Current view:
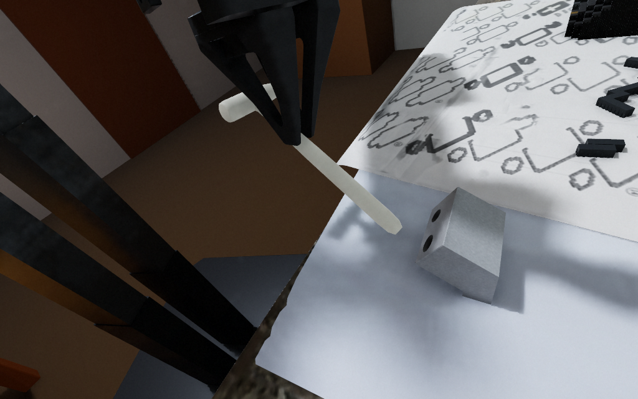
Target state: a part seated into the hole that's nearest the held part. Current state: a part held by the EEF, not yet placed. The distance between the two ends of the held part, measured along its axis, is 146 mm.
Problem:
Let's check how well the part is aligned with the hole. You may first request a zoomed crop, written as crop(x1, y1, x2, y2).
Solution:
crop(310, 150, 460, 300)
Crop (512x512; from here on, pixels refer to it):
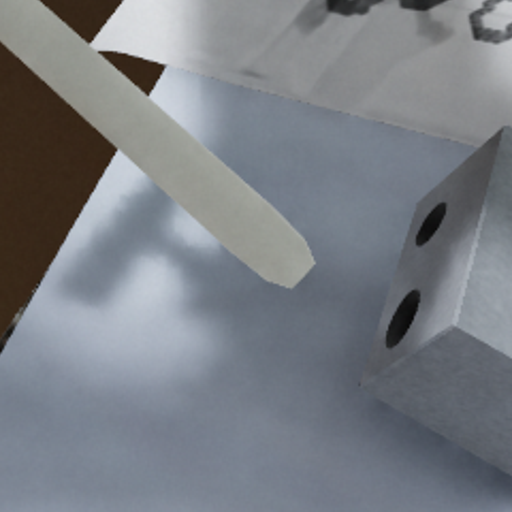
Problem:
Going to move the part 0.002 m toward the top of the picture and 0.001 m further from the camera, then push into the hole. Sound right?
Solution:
No. Swing the part's back end 12° toward the bottom of the picture and 9° nearer to the camera, pivoting on its leading end. Then make that move, and guide it straight in.
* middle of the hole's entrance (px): [402, 318]
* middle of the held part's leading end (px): [303, 275]
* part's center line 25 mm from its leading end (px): [200, 183]
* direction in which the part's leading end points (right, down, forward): [0.71, 0.67, -0.22]
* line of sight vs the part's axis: 87°
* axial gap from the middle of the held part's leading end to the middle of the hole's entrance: 0.019 m
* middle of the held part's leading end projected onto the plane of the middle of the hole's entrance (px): [397, 329]
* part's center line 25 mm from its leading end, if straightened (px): [182, 206]
